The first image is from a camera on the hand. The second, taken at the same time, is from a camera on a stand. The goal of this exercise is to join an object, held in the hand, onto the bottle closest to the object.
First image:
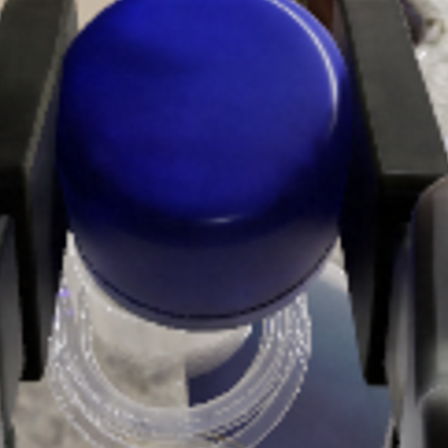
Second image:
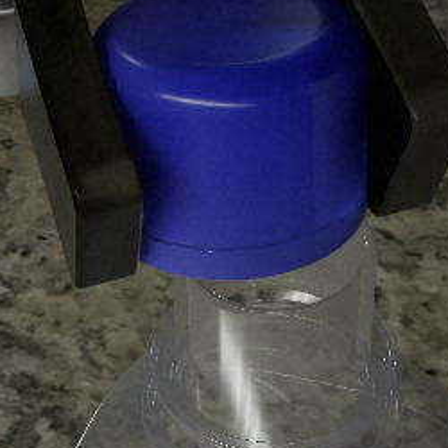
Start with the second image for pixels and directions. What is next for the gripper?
Tilt the object's tail end 2 degrees to the right and 5 degrees nearer to the camera, pivoting on its bottom. Shift the object 0.5 cm to the right and 0.1 cm further from the camera. Then push it straight on.
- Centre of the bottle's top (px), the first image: (167, 231)
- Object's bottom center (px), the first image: (206, 195)
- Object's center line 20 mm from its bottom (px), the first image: (202, 103)
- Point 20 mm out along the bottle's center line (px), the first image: (157, 133)
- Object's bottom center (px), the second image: (235, 202)
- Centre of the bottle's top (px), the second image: (273, 247)
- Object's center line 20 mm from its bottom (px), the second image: (226, 48)
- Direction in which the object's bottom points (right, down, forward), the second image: [0.06, 0.82, 0.56]
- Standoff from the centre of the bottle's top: 0.8 cm
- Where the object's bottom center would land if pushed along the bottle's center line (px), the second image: (236, 254)
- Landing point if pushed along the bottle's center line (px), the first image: (208, 232)
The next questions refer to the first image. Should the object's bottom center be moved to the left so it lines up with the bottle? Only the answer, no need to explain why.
Yes
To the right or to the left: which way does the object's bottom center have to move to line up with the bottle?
Left
